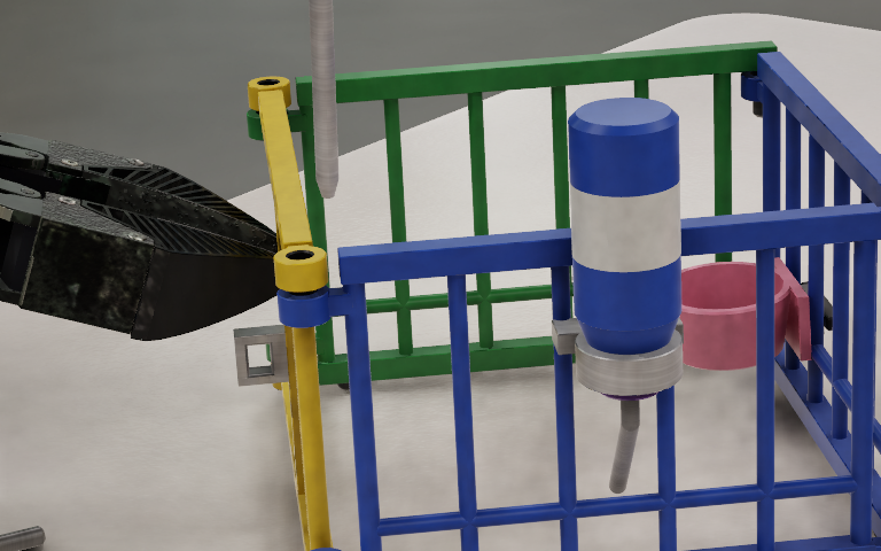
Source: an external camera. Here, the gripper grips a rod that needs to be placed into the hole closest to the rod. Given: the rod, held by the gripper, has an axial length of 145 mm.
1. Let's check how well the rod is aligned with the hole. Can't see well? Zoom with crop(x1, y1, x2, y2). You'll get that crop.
crop(190, 70, 410, 290)
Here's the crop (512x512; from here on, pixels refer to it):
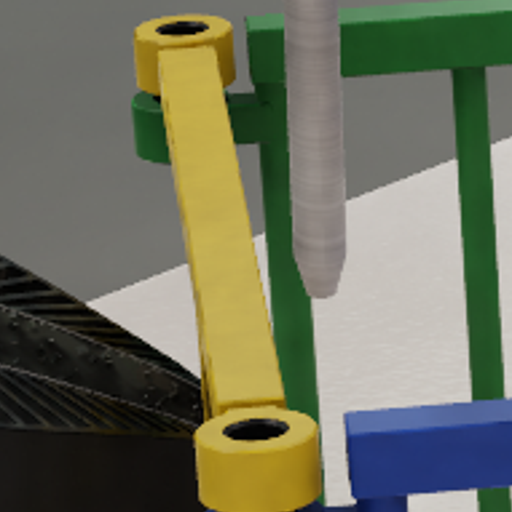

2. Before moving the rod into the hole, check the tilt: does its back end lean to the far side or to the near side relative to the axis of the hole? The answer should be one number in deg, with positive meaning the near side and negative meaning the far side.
11

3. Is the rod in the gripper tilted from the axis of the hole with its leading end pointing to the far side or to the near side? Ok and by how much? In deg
Far side, 11°

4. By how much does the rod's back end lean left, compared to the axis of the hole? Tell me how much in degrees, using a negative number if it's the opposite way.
-1

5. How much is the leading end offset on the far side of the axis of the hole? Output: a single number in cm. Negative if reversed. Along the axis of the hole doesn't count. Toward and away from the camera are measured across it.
0.02
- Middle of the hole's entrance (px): (256, 429)
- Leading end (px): (321, 291)
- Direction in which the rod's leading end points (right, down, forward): [0.01, 0.85, 0.53]
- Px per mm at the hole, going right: 8.9
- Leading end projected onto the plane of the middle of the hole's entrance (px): (331, 423)
